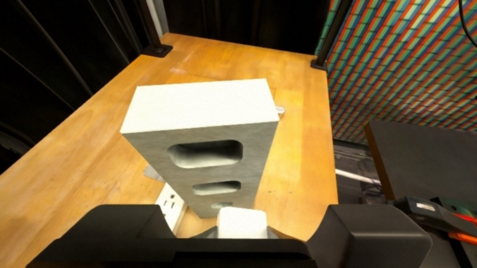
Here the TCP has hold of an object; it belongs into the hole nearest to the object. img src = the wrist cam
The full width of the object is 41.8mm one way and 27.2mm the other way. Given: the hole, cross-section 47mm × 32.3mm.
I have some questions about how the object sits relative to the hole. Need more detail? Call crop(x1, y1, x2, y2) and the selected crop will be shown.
crop(180, 118, 330, 268)
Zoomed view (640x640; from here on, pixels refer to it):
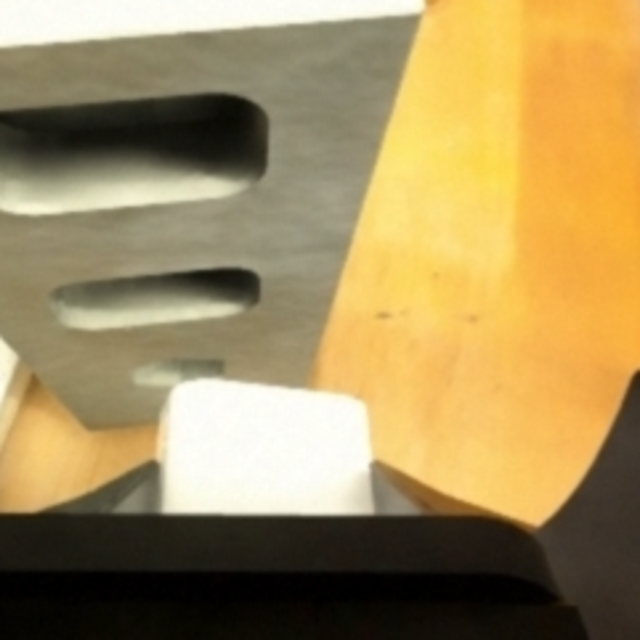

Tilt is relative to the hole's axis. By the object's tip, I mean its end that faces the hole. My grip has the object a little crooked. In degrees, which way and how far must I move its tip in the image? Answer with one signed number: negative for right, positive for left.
7°

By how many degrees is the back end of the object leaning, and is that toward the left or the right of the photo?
7°, toward the left.

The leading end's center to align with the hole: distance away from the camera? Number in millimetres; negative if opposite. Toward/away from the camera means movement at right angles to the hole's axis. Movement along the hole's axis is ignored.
-3.5

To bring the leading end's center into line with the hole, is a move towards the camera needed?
Yes

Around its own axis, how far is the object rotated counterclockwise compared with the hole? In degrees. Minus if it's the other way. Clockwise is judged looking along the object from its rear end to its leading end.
-16

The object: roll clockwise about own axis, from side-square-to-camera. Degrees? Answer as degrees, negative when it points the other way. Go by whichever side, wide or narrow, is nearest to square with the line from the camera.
16

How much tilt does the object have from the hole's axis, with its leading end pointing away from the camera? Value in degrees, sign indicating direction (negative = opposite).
10

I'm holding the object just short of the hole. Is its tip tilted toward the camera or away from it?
Away from the camera.
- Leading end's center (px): (262, 412)
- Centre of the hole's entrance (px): (157, 300)
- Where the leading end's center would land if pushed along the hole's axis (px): (249, 296)
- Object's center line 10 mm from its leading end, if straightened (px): (267, 464)
